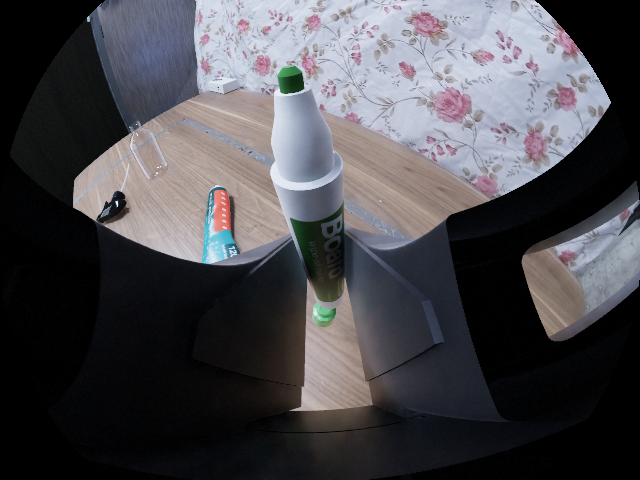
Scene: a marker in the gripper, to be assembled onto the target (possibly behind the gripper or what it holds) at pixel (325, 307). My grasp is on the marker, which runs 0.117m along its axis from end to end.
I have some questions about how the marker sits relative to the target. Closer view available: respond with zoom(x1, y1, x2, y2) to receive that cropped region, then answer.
zoom(280, 270, 380, 370)
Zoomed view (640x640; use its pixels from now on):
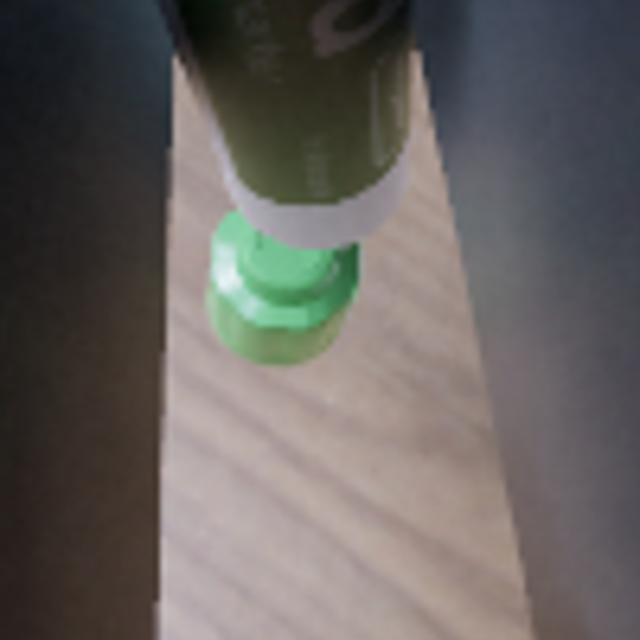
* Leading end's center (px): [318, 163]
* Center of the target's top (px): [291, 241]
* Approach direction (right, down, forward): [-0.04, 0.55, 0.84]
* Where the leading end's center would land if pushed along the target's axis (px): [304, 225]
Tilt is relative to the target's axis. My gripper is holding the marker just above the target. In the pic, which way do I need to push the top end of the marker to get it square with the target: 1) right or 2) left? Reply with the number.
1
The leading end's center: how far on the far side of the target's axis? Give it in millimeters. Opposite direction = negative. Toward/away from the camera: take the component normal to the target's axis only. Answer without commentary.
+2.1
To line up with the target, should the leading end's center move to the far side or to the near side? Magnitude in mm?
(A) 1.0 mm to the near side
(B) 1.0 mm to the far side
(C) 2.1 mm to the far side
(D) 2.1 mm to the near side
D
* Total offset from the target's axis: 2.3 mm
